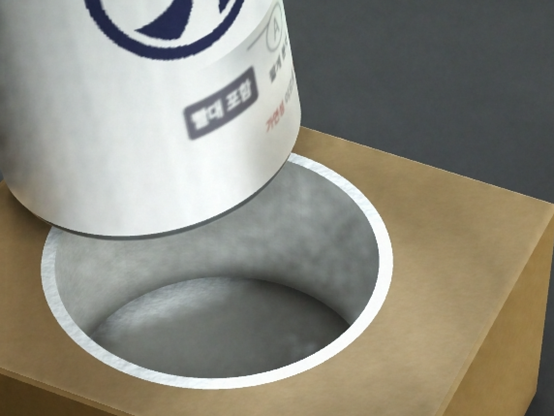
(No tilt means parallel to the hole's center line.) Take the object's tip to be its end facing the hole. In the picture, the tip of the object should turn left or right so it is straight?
left
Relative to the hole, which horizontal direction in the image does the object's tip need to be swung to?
Left
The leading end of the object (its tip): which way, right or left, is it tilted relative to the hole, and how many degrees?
Right, 7°
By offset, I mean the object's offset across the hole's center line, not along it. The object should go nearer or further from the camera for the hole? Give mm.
Nearer, 25 mm.
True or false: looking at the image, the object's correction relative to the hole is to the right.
True
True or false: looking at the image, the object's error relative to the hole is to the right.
False
